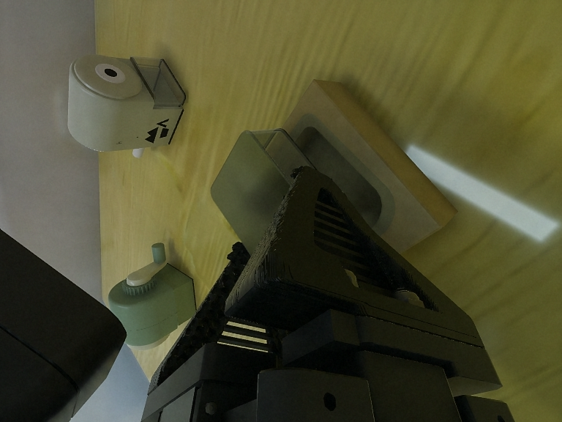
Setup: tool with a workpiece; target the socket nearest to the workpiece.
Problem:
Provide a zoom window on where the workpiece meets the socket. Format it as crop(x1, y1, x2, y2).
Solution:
crop(200, 90, 440, 330)
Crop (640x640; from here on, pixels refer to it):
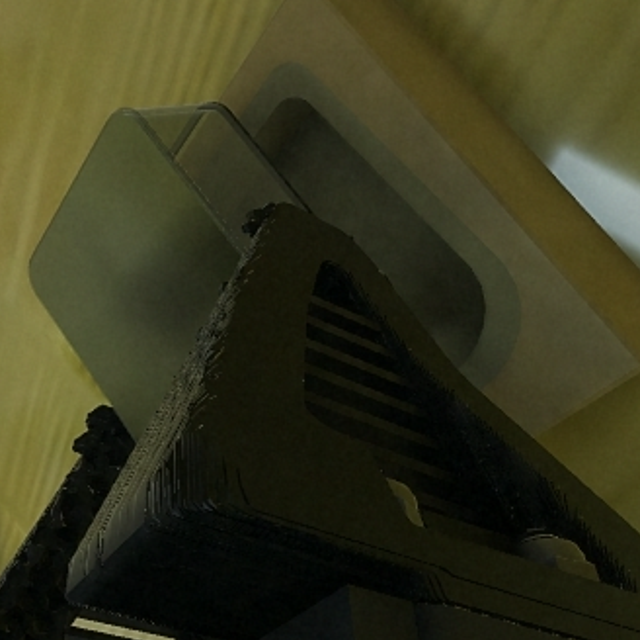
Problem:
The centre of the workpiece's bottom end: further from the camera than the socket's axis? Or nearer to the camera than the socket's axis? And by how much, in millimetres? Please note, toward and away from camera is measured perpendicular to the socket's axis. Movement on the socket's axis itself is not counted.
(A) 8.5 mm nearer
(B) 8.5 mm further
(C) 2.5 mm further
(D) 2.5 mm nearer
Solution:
B
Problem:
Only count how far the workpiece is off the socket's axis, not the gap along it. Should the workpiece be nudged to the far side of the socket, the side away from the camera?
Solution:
No
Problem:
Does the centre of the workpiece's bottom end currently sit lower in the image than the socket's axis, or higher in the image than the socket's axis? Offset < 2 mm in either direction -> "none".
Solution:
Higher
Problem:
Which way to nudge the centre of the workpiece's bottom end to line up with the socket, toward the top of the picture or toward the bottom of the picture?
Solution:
Down
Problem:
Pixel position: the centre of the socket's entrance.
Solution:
(313, 284)
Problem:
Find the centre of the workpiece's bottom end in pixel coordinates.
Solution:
(238, 289)
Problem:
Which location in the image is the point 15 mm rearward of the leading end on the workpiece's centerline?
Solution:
(187, 308)
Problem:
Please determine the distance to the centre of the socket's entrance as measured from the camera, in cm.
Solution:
15.9 cm
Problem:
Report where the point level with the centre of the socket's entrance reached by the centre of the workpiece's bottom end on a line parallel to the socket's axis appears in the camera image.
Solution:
(276, 276)
